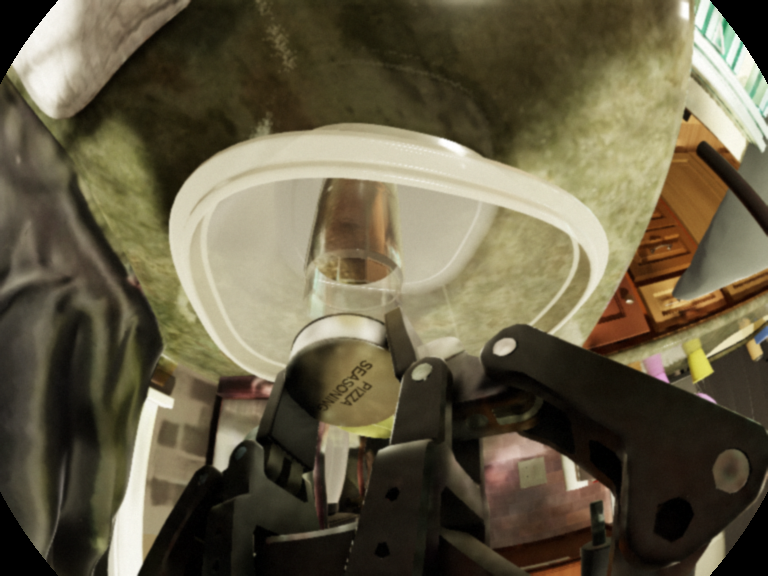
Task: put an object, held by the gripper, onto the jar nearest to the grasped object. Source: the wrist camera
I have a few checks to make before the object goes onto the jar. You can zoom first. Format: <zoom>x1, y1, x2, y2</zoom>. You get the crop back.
<zoom>220, 210, 450, 440</zoom>
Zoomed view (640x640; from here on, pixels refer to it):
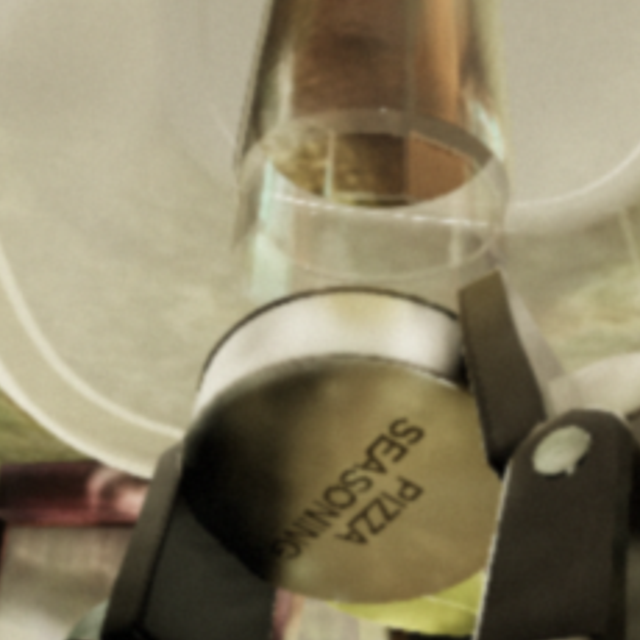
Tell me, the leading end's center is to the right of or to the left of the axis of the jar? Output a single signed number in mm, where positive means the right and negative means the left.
-0.5
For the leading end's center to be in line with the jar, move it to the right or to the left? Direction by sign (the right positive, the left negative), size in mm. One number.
0.5
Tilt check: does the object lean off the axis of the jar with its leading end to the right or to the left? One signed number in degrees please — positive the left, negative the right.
-0.9
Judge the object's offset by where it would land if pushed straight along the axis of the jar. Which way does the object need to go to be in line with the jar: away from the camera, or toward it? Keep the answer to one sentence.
It needs to go toward the camera.
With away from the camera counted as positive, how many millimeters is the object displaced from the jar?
9.9 mm
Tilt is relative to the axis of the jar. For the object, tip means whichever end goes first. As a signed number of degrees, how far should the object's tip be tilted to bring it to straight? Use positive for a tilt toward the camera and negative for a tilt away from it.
+28.1°
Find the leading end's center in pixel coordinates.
[359, 424]
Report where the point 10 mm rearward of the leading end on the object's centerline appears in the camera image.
[356, 474]
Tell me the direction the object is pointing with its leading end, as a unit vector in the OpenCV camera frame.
[-0.06, -0.43, 0.90]
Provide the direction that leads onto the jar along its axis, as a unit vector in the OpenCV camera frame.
[-0.02, -0.80, 0.60]
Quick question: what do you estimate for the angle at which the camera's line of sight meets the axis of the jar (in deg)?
57.8
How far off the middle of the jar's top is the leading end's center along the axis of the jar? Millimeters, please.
17.3 mm
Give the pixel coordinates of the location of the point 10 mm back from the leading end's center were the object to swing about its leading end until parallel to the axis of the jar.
[357, 494]
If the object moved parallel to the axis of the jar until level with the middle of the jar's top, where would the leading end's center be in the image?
[363, 314]
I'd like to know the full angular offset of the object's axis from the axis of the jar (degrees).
28.2
